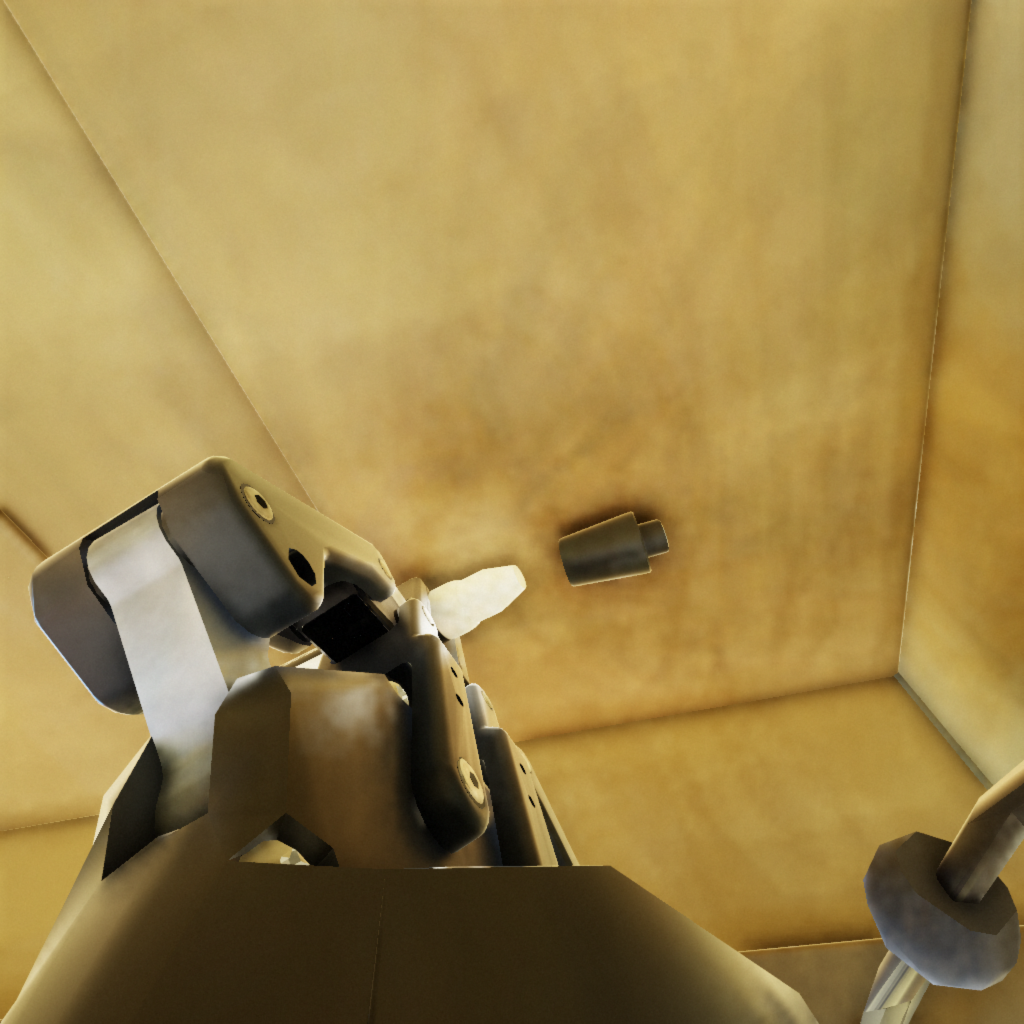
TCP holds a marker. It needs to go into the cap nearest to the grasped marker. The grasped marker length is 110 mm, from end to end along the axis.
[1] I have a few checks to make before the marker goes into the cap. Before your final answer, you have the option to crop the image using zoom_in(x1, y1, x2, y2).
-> zoom_in(360, 420, 620, 680)
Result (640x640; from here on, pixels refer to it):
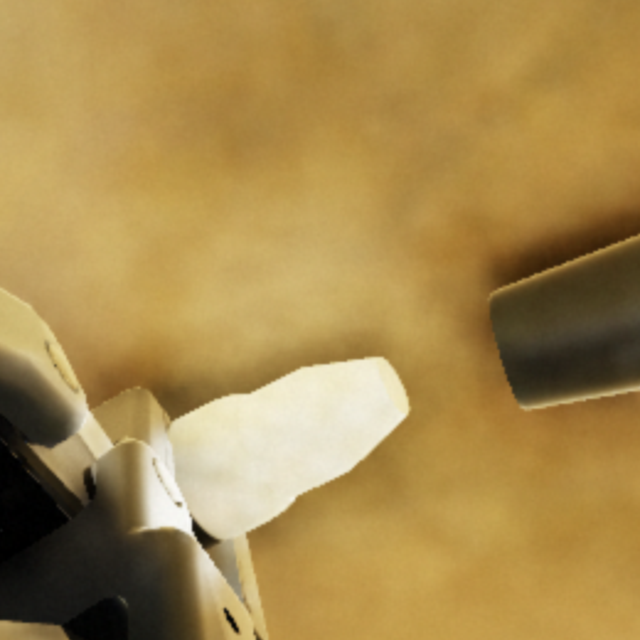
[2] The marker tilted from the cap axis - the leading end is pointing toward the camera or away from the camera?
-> toward
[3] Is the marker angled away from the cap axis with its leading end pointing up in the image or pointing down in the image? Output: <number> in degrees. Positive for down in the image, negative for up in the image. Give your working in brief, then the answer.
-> Leading end at (393, 385)
30 mm back along its center line: (196, 482)
If it were straight, that would be at (179, 445)
The difference has a component of 40.2 px down in the image
At about 7.68 px/mm, that's 40.2 / 7.68 = 5.2 mm
Its tail end leans asin(5.2 / 30) = 10° that way, so its leading end points up in the image
Final answer: -10
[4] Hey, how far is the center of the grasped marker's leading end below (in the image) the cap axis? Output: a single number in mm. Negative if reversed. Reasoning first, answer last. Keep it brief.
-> Leading end at (393, 385), cap at (509, 350)
Gap along the axis ≈ 15.0 mm
Pushed straight in, it lands at (507, 353)
Its miss has a component of 2.7 px down in the image
Scale that way ≈ 8.09 px/mm
Offset = 2.7 / 8.09 = 0.3 mm
Final answer: 0.3
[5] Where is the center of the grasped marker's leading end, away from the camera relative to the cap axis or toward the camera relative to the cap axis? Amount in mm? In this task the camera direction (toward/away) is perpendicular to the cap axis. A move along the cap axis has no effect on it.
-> Hard to tell from this view: somewhere between 8.0 mm toward and 3.0 mm away. I'd look again from closer, or from another side.
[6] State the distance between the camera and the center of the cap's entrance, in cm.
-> 15.0 cm
